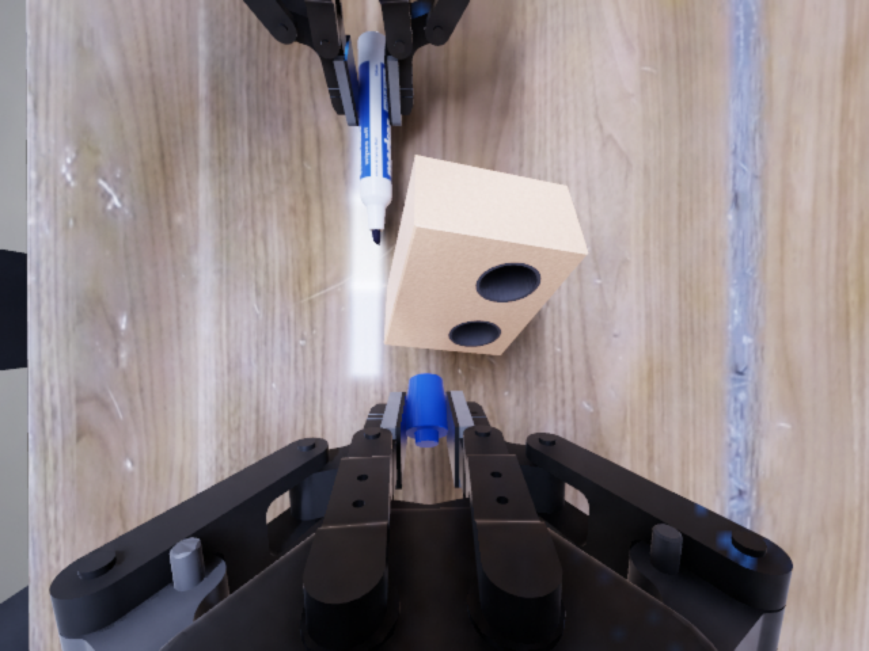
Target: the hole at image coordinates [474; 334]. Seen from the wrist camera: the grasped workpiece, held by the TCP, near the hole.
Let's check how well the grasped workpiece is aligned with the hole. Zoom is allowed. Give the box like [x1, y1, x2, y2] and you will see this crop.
[330, 270, 530, 470]
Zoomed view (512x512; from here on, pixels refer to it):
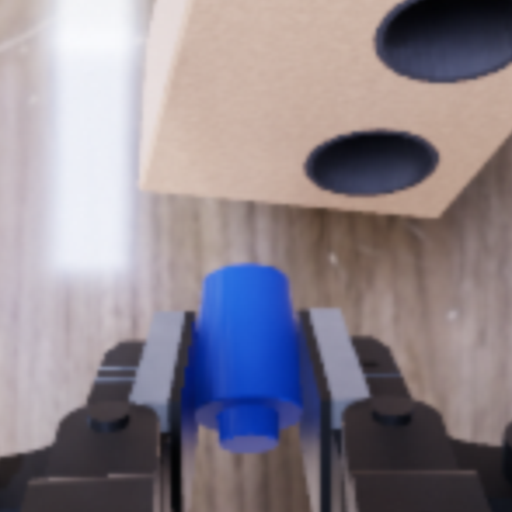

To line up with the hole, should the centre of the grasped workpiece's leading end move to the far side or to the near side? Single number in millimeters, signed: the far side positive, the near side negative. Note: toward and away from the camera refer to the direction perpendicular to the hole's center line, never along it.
-7.1

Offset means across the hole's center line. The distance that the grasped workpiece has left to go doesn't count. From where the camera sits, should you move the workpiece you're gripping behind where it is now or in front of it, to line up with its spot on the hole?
In front

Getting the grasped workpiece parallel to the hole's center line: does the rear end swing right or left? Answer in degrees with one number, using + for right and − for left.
-1

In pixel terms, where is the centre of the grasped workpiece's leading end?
[246, 283]

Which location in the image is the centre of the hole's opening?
[371, 164]

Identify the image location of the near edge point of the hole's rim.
[373, 133]

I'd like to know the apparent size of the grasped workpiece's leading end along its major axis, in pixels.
89 px

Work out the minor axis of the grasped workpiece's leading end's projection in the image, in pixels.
40 px

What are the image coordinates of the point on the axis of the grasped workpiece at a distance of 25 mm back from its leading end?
[248, 424]

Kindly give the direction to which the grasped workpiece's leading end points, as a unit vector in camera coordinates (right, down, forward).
[-0.03, -0.82, 0.58]

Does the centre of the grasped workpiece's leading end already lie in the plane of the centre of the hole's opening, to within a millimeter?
No

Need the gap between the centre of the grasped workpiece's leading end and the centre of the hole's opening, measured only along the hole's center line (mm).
18.7 mm

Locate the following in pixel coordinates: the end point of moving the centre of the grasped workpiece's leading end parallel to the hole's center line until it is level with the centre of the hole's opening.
[245, 189]
